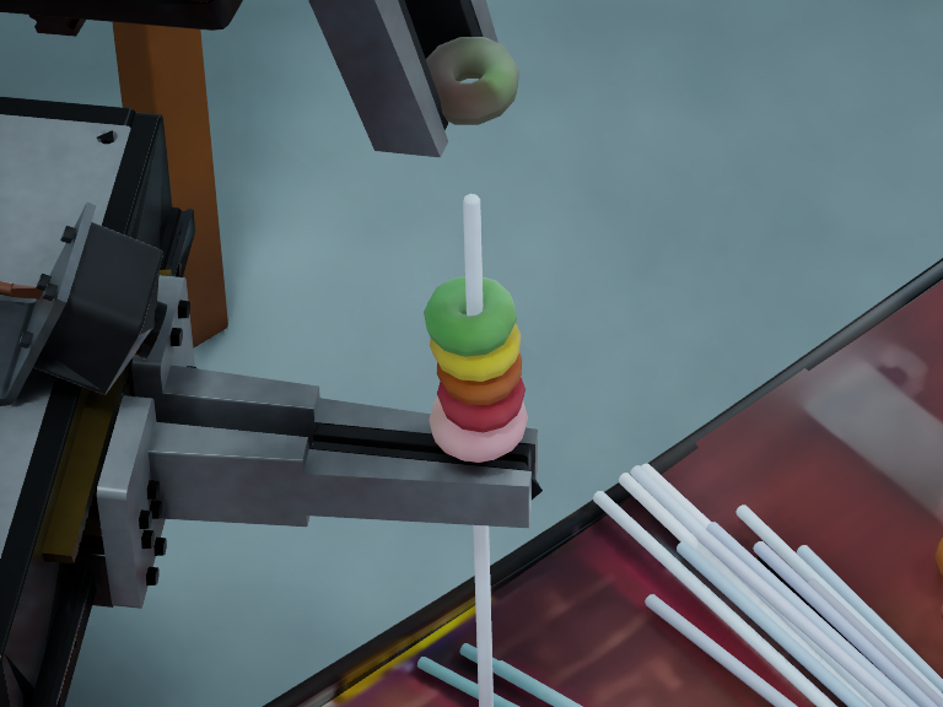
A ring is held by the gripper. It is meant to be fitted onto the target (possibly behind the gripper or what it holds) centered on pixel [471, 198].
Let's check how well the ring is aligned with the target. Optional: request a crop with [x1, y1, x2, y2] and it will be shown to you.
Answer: [360, 0, 620, 260]
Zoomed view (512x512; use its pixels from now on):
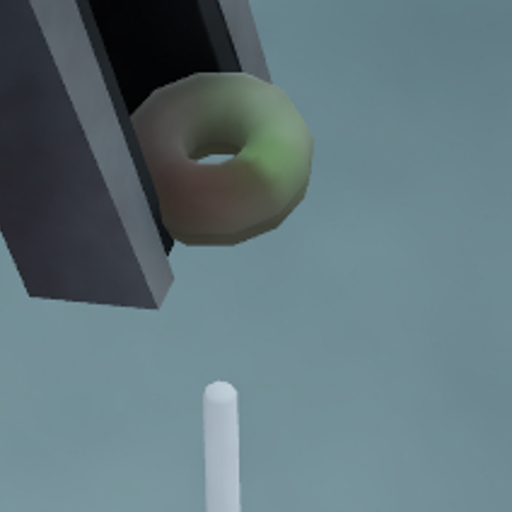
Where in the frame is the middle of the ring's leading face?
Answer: x=219, y=187
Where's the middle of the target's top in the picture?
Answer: x=220, y=390
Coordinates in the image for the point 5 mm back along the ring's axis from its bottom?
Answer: x=214, y=150
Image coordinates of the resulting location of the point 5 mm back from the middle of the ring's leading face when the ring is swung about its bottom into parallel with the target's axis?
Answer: x=219, y=147
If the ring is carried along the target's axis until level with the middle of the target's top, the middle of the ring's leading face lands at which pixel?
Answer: x=223, y=408
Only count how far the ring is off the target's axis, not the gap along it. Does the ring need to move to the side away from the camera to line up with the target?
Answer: Yes
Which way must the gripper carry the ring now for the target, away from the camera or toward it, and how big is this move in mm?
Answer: Away from the camera, 2.5 mm.
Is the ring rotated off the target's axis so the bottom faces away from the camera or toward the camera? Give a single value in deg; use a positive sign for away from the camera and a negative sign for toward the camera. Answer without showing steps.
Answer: 4
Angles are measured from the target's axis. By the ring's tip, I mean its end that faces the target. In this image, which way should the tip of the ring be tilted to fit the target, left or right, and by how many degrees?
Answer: Left, 5 degrees
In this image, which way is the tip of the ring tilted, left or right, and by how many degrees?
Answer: Right, 5 degrees
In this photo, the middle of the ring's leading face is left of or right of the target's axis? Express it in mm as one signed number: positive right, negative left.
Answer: 0.3
